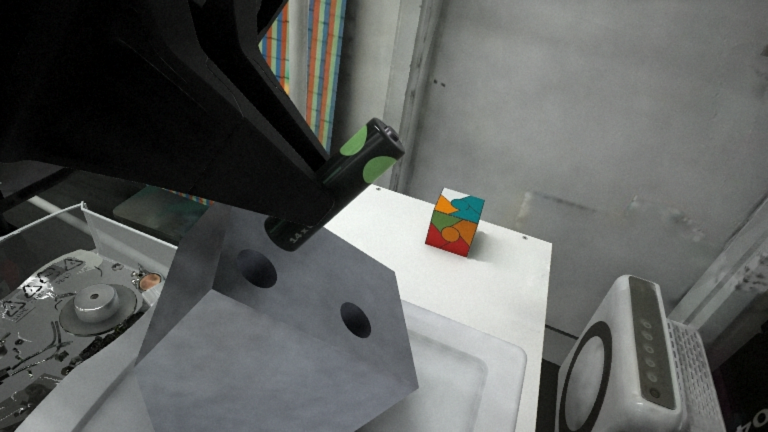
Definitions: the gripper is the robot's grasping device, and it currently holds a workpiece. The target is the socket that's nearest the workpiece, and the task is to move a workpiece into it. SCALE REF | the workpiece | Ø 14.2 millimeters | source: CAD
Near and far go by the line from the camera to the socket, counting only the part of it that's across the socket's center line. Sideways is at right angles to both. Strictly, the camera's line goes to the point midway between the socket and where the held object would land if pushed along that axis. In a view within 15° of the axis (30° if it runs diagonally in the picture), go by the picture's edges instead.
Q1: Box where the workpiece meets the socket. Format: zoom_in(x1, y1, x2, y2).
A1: zoom_in(180, 110, 440, 370)
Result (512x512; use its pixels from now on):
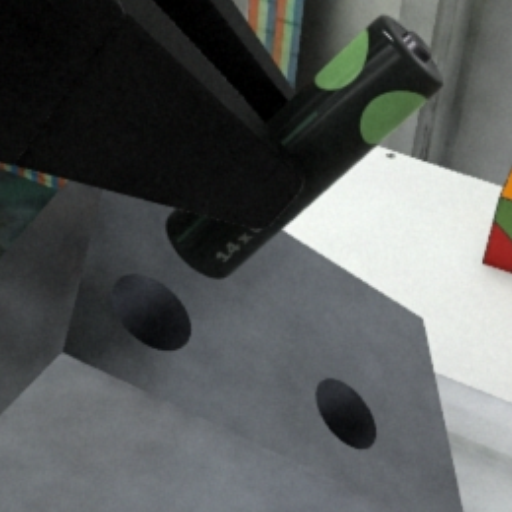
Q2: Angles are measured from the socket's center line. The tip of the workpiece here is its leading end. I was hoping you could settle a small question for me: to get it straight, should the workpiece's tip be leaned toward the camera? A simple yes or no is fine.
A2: No
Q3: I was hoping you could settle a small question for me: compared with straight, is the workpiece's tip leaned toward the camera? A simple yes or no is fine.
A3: Yes
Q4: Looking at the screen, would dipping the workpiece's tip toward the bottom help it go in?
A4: Yes
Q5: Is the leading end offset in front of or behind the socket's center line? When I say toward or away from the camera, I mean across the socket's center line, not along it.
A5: behind
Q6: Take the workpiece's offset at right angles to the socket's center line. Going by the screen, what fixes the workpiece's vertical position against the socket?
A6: Bring it lower
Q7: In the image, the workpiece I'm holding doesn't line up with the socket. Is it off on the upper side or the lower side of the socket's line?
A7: upper
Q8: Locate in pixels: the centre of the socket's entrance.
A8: (152, 311)
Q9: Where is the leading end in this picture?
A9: (197, 247)
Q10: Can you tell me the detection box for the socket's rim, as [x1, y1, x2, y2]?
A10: [111, 274, 191, 350]
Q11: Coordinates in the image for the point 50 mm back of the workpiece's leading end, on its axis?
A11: (417, 45)
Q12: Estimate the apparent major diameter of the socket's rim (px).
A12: 94 px
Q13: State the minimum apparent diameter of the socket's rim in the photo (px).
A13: 59 px
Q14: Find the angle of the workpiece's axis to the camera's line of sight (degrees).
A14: 60°
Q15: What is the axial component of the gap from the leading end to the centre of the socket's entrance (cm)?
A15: 0.8 cm
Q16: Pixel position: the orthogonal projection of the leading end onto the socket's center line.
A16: (184, 280)
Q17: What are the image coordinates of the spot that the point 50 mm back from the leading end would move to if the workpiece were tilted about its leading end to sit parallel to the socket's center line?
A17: (406, 38)
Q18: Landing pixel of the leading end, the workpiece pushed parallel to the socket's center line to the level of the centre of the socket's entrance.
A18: (167, 277)
